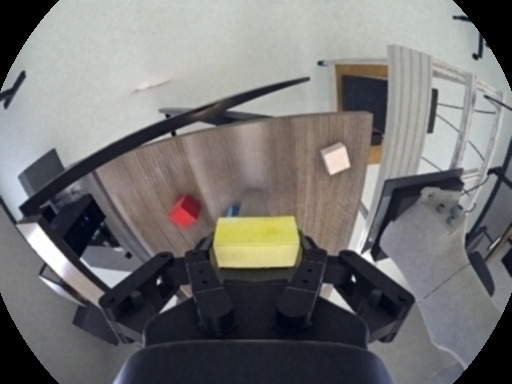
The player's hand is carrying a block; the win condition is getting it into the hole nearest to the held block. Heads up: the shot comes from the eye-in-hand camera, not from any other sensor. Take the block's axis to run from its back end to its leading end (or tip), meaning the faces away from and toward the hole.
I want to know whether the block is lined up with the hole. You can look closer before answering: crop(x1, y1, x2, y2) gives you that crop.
crop(200, 190, 330, 320)
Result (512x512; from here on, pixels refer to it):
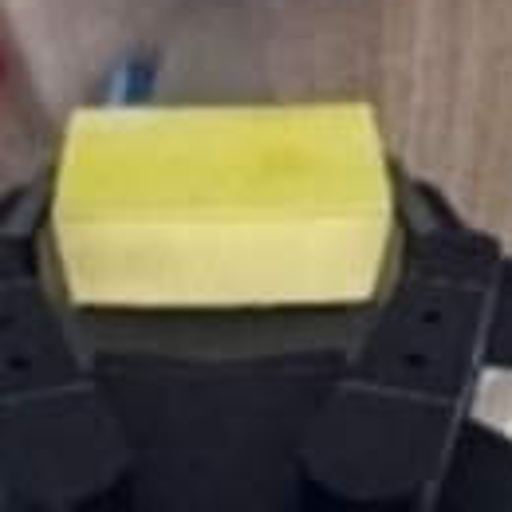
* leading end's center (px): (221, 251)
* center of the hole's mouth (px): (213, 251)
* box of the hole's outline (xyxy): [63, 193, 363, 310]
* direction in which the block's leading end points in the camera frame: [0.02, 0.82, 0.57]
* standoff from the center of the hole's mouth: 10 mm
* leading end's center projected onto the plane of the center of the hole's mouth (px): (220, 277)

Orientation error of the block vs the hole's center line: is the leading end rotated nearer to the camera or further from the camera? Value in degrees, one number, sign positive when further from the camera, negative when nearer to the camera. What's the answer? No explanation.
-1

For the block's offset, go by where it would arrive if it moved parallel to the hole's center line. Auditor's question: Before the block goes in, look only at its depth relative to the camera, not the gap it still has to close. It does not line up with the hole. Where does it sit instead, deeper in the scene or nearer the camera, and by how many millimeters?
Nearer the camera, 7 mm

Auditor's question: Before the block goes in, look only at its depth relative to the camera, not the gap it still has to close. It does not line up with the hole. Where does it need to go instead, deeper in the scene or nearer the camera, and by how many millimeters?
Deeper in the scene, 7 mm

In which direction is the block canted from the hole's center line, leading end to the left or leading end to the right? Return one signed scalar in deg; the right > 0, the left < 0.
2
